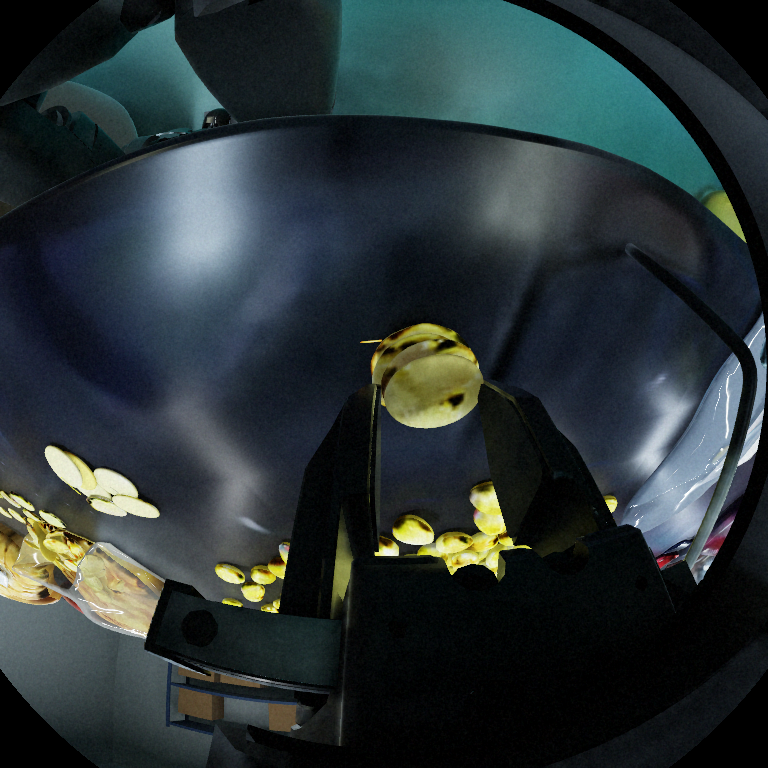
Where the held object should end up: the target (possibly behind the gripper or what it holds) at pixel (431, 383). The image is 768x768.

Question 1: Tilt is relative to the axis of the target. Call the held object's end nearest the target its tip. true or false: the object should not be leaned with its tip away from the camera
false
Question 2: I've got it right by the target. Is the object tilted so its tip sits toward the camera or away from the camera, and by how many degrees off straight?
Tip toward the camera, 4°
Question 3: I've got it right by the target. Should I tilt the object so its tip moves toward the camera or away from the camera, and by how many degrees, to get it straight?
Tip away from the camera, 4°
